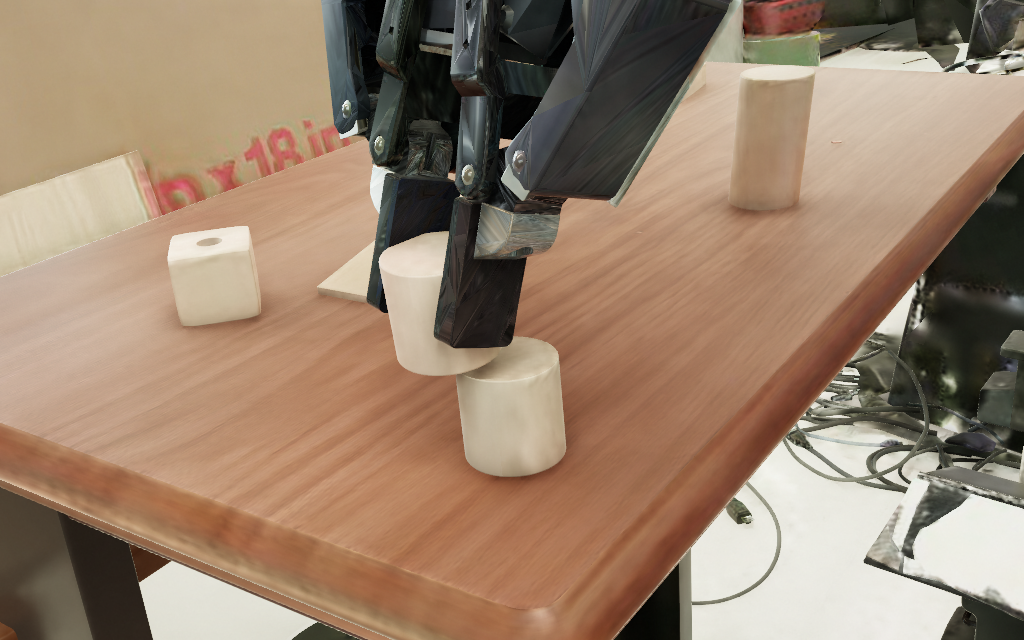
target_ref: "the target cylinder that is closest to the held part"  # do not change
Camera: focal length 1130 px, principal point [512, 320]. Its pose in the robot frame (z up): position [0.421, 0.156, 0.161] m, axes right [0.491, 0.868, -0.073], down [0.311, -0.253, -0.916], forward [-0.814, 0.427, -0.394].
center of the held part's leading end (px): [450, 350]
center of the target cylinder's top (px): [506, 357]
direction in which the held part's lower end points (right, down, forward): [0.11, 0.89, 0.45]
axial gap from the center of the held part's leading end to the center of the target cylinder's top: 0.3 cm
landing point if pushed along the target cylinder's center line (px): [451, 361]
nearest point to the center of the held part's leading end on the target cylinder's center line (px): [505, 346]

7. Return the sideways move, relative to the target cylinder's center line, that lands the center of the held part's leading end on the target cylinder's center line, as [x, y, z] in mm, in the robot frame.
[7.4, 13.3, 0.0]

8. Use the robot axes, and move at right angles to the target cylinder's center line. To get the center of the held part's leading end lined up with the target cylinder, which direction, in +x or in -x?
+x

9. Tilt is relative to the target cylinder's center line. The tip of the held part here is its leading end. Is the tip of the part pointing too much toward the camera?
No

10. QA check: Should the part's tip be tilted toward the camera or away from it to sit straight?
The tip should be tilted 3° toward the camera.

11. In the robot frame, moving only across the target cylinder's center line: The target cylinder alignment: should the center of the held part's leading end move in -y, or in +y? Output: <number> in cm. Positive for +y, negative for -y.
+1.3

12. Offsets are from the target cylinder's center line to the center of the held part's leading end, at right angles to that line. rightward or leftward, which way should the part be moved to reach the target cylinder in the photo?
rightward

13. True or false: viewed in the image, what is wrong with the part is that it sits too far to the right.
False

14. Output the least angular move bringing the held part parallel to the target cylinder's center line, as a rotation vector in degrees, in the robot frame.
[-4, -2, 0]

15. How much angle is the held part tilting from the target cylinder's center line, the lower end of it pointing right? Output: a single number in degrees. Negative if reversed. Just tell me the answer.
+3

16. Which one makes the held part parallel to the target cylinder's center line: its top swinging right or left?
right
